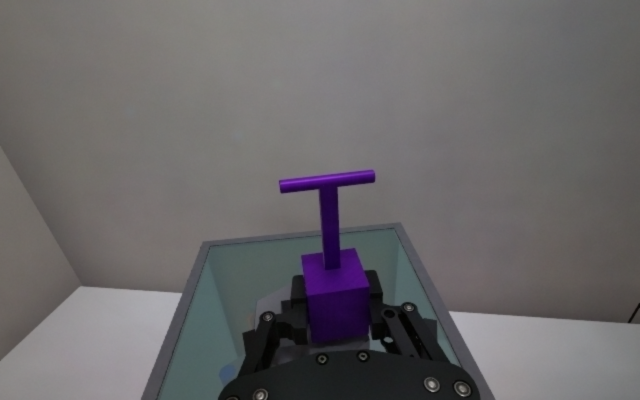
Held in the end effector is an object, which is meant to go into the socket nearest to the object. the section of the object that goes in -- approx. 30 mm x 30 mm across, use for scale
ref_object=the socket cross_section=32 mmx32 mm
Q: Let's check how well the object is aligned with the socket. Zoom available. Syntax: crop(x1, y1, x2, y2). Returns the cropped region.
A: crop(170, 90, 480, 400)
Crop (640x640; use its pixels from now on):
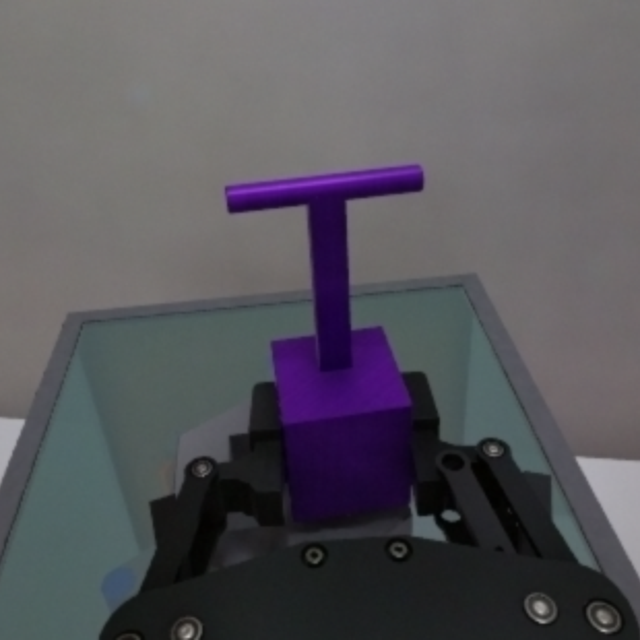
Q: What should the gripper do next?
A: Twist the object 2.2° clockwise, as seen from its top. Shift the object 15.3 mm left and 4.0 mm to the far side. Then slide it straight in.
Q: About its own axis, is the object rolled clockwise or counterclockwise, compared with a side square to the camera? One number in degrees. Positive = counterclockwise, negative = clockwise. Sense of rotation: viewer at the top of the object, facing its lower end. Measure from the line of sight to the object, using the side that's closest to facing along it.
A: 7.9
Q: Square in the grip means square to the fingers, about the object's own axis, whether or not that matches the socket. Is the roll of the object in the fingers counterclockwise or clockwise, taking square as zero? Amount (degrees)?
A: 6.1° counterclockwise
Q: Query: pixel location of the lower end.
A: (341, 466)
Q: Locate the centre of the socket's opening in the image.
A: (286, 472)
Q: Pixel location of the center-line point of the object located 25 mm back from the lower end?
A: (338, 397)
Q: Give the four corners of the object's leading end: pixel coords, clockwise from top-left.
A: (280, 433), (383, 418), (410, 504), (293, 523)
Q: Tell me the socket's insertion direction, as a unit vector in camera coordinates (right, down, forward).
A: [0.06, 0.87, 0.50]
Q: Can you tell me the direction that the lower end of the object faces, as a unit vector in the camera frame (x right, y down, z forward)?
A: [0.06, 0.87, 0.49]
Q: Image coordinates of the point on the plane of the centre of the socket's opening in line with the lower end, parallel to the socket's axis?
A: (342, 478)
